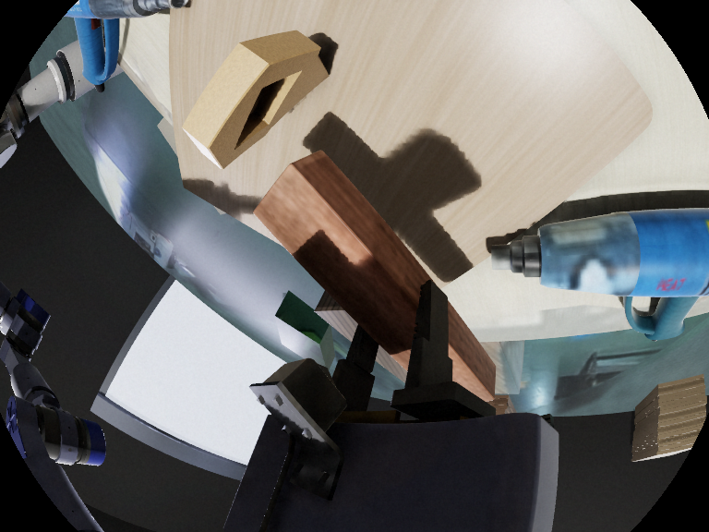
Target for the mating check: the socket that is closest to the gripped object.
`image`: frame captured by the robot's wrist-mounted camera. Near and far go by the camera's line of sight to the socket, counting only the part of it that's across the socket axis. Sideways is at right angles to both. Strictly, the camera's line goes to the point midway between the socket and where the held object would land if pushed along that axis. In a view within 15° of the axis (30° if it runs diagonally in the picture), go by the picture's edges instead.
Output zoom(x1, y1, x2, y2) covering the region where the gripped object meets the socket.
zoom(90, 0, 530, 440)
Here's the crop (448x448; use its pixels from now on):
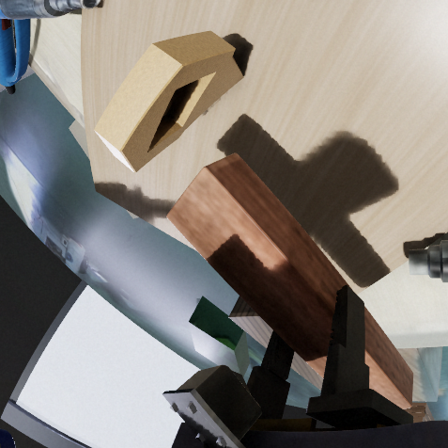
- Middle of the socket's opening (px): (179, 111)
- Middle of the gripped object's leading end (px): (199, 183)
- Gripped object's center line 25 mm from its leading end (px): (231, 218)
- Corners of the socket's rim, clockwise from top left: (175, 89), (216, 71), (182, 126), (146, 153)
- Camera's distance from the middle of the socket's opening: 13.5 cm
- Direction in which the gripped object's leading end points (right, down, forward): [-0.66, -0.72, -0.22]
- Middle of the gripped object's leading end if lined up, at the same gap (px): (226, 150)
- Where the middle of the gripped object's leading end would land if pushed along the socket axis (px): (156, 147)
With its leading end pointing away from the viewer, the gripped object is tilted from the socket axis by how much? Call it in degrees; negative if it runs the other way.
+8
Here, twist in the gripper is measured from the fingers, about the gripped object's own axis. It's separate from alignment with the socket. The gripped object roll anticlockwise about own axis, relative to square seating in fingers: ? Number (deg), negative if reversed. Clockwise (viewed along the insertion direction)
-2
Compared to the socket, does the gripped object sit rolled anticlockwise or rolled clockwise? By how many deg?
12° clockwise
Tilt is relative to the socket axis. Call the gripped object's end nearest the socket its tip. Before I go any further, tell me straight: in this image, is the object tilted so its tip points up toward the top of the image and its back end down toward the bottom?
Yes
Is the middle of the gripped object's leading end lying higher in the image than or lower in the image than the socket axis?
Lower
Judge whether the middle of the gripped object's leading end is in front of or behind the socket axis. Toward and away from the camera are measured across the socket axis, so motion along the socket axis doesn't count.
Behind
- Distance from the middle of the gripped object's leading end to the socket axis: 24 mm
